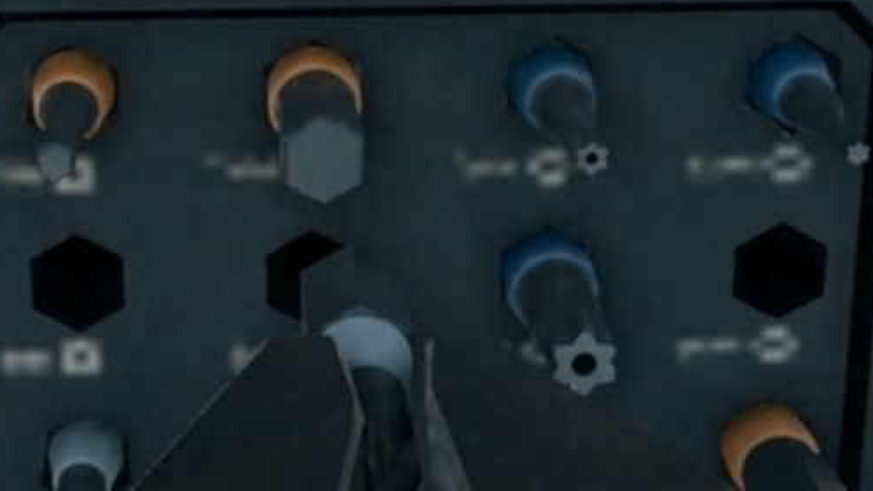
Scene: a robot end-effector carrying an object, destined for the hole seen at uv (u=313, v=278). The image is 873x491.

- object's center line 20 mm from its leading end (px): (375, 452)
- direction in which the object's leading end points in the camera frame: [-0.02, -0.27, 0.96]
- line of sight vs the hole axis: 24 degrees
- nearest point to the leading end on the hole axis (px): (328, 400)
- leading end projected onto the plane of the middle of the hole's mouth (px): (331, 184)
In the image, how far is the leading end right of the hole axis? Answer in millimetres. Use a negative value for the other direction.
2
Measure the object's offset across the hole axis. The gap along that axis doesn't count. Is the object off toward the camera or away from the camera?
toward the camera
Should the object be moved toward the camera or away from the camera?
away from the camera
